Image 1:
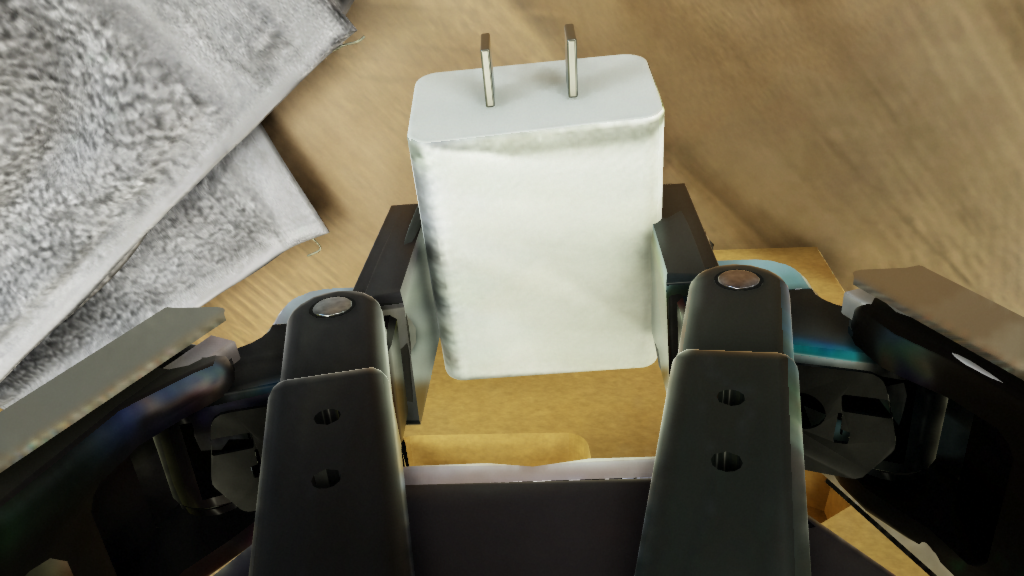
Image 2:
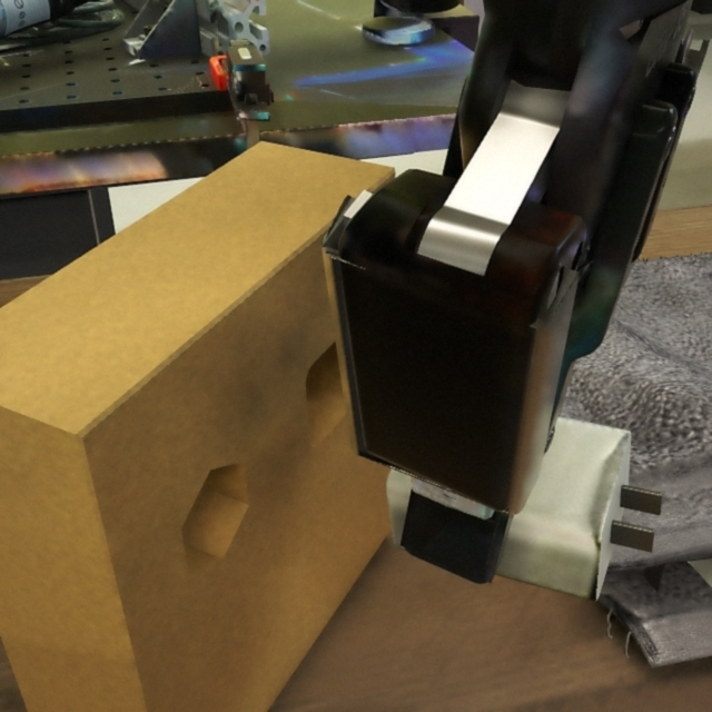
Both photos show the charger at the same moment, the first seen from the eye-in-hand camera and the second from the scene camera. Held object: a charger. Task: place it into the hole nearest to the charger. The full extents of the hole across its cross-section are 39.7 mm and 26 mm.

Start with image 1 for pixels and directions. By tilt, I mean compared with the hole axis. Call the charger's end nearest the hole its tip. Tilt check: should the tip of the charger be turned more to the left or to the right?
left

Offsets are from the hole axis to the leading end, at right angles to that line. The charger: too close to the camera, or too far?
Too far

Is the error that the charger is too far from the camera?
Yes

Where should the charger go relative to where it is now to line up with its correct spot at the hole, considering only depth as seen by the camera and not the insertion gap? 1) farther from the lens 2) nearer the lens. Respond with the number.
2

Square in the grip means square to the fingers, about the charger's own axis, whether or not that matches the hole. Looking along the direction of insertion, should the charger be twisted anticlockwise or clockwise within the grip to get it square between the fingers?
clockwise

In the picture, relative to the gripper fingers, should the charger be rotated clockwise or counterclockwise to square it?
It should be rotated clockwise.

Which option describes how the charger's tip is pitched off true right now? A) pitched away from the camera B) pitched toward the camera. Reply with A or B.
A

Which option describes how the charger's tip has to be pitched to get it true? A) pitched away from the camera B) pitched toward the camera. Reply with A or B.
B

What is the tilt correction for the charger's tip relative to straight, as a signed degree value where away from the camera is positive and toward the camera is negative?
-5°

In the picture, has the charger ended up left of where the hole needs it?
No

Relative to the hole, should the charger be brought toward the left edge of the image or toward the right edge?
It should be brought toward the left edge.

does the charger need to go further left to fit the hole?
yes
